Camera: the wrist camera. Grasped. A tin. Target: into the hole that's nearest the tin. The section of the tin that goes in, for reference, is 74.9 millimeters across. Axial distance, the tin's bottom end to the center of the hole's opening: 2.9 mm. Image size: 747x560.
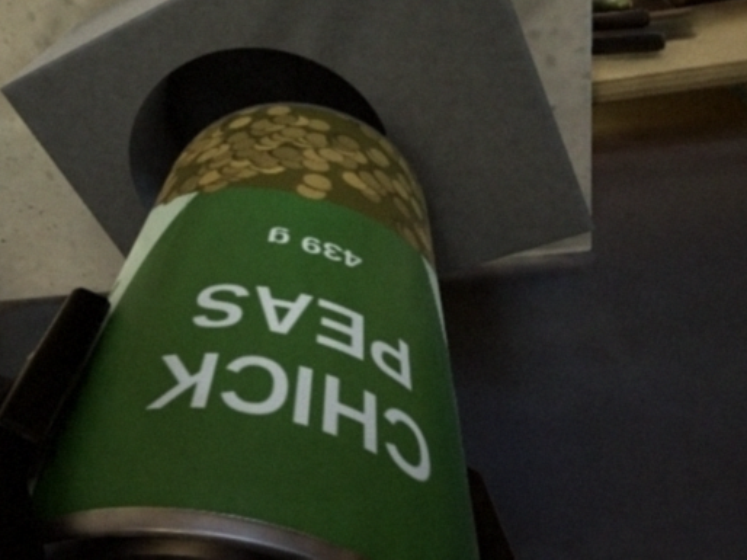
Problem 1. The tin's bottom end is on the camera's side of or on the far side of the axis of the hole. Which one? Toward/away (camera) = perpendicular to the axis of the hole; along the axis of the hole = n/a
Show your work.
Leading end at (293, 218), hole at (258, 174)
Gap along the axis ≈ 2.9 mm
Pushed straight in, it lands at (294, 213)
Its miss has a component of 30.2 px away from the camera
Scale that way ≈ 2.88 px/mm
Offset = 30.2 / 2.88 = 10.5 mm
=> Far side

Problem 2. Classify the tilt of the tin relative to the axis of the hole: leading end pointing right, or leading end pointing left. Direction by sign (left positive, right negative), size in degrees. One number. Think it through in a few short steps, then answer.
Leading end at (293, 218)
50 mm back along its center line: (271, 351)
If it were straight, that would be at (271, 351)
The difference has a component of 0.5 px right
At about 4.55 px/mm, that's 0.5 / 4.55 = 0.1 mm
Its back end leans asin(0.1 / 50) = 0° that way
=> 0
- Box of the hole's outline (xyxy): [129, 47, 393, 277]
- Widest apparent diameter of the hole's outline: 268 px
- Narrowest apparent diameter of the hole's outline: 226 px
